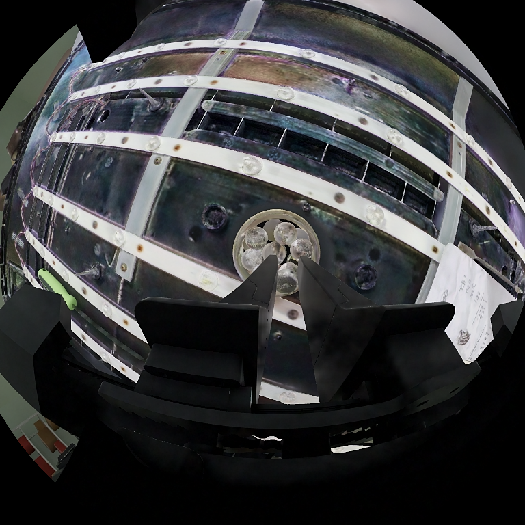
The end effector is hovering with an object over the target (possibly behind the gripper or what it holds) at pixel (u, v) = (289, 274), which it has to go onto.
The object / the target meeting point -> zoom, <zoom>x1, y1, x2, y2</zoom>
<zoom>240, 230, 340, 330</zoom>
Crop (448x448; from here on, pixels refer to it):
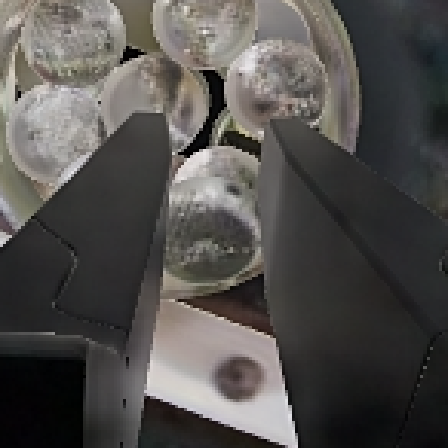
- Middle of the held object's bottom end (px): (204, 228)
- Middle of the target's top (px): (222, 201)
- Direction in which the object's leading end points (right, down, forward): [0.04, -0.42, 0.91]

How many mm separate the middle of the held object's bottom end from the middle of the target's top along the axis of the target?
Unclear from nearly end-on: probably 7 to 22 mm. A side view would help.

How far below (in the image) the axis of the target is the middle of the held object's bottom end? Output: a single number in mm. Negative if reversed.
0.6

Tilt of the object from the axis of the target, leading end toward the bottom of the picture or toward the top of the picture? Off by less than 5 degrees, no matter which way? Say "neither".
Up

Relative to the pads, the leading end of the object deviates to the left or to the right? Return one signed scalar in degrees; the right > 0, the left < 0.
1
